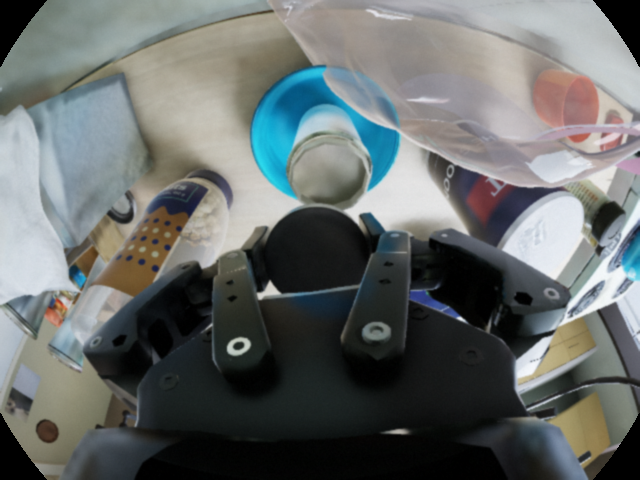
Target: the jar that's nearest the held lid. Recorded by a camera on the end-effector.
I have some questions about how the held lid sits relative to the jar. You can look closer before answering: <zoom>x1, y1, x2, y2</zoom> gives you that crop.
<zoom>190, 130, 410, 350</zoom>
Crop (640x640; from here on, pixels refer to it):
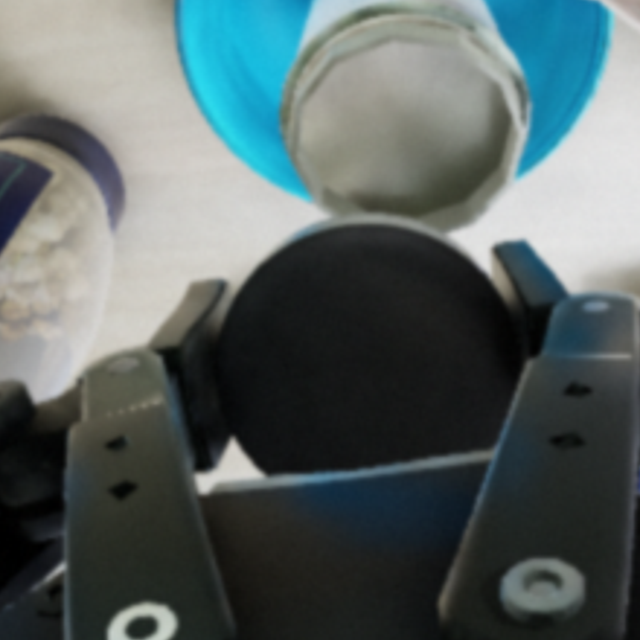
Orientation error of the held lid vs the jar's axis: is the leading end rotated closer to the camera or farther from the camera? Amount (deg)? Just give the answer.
farther, 26.0°
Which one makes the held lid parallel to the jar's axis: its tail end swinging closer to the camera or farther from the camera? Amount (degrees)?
farther, 26.0°
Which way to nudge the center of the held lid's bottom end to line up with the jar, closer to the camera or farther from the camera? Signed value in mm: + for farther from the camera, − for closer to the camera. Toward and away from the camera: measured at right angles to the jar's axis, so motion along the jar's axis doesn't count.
-26
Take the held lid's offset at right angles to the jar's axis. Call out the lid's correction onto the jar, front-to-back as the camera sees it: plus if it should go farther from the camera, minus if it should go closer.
-26 mm
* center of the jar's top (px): (407, 145)
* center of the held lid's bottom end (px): (368, 356)
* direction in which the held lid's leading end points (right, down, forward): [0.00, -0.26, 0.97]
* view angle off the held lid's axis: 17.8°
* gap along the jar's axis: 29 mm
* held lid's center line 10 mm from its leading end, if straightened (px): (368, 398)
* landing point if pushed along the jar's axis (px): (370, 258)
